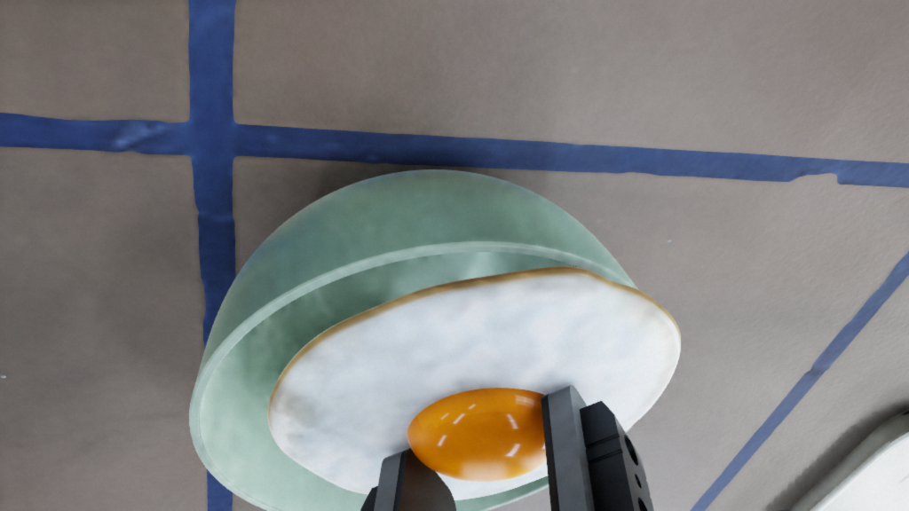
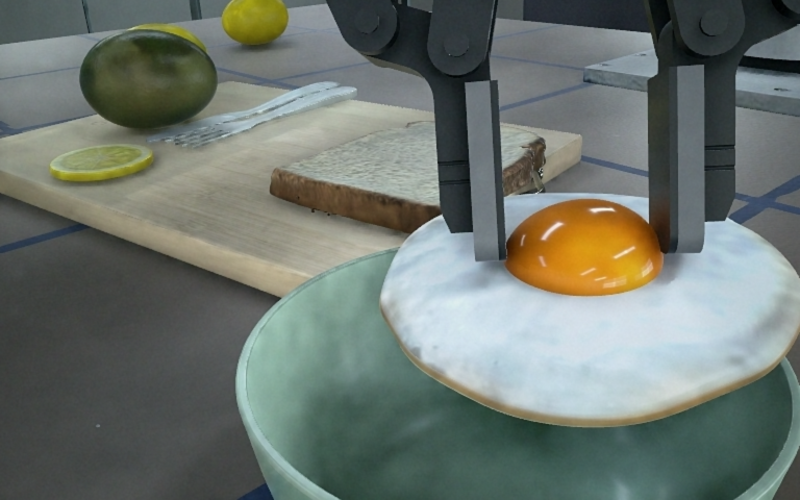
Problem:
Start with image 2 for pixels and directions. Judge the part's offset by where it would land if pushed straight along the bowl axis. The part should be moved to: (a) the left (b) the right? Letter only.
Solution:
a
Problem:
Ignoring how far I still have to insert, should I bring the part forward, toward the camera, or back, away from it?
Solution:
I should bring it forward.
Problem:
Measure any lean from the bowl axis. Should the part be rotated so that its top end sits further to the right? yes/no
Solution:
yes
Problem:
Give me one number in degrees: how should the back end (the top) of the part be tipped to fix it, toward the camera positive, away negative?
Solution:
-4.2°
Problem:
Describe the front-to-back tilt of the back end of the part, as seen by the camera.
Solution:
Leaning toward the camera
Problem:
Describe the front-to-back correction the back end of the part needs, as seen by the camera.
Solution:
Leaning away from the camera
